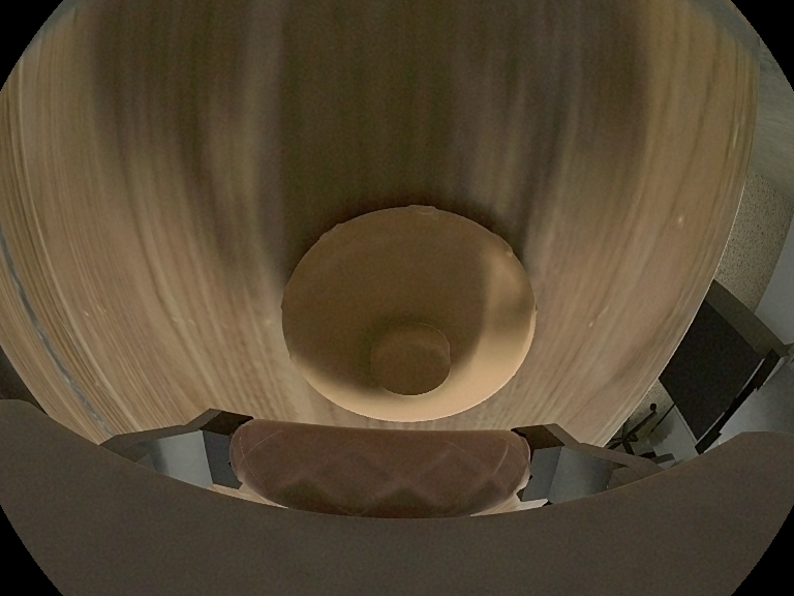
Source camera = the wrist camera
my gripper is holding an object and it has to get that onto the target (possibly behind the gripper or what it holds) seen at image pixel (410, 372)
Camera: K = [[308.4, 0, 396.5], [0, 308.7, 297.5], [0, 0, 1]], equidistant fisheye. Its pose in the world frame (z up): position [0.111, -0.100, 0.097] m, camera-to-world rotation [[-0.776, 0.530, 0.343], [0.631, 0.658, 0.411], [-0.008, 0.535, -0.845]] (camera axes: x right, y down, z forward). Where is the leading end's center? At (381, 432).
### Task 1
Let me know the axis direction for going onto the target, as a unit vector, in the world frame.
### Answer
[0.00, 0.00, -1.00]
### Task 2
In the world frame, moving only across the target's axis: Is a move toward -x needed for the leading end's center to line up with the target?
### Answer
yes
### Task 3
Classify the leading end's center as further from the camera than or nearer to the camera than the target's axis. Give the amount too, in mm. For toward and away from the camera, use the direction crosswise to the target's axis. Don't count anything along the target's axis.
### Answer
0.0 mm
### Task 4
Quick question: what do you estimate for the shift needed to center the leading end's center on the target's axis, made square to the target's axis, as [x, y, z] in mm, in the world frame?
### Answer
[-6.4, 5.3, 0.0]
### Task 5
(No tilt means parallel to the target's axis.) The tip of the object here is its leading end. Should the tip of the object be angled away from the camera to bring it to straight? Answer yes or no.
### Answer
yes
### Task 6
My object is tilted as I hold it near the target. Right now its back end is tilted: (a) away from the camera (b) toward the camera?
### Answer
a
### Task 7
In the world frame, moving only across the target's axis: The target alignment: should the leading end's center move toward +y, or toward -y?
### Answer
+y
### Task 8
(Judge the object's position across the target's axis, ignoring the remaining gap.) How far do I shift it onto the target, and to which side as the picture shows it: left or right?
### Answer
8.4 mm to the right
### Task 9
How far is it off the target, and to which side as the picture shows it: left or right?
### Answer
8.4 mm to the left
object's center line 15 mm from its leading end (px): (379, 486)
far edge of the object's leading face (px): (387, 434)
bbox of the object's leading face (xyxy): [247, 416, 517, 434]
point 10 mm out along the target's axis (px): (411, 396)
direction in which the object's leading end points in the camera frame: [0.03, -0.90, 0.44]
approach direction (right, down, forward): [0.01, -0.54, 0.84]
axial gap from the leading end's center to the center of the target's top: 22.9 mm
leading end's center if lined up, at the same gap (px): (412, 432)
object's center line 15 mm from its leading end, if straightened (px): (379, 482)
